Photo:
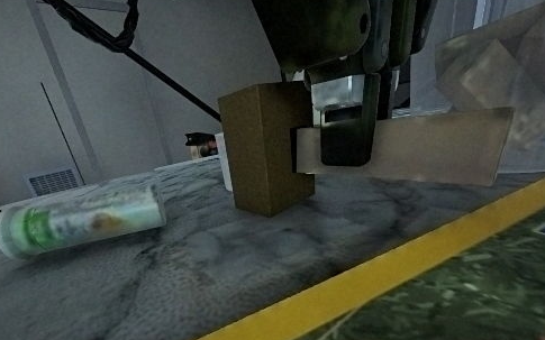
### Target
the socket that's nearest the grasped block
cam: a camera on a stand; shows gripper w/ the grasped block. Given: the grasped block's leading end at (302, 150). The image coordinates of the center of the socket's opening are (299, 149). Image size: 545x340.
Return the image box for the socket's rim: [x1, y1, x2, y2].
[289, 124, 307, 174]

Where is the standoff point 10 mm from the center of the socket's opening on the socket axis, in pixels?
(314, 148)

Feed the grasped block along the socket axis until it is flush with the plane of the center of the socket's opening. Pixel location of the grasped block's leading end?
(300, 150)

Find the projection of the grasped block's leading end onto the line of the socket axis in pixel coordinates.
(301, 149)

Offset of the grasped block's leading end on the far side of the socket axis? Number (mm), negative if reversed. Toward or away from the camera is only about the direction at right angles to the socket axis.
1.5

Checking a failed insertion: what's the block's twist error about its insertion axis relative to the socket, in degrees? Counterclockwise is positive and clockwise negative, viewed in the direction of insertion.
-6°

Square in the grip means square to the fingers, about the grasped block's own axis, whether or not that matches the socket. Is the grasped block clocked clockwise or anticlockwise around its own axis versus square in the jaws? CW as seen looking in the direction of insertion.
clockwise

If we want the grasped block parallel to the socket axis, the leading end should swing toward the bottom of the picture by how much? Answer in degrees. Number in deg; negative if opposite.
0

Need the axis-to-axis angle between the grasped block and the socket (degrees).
2
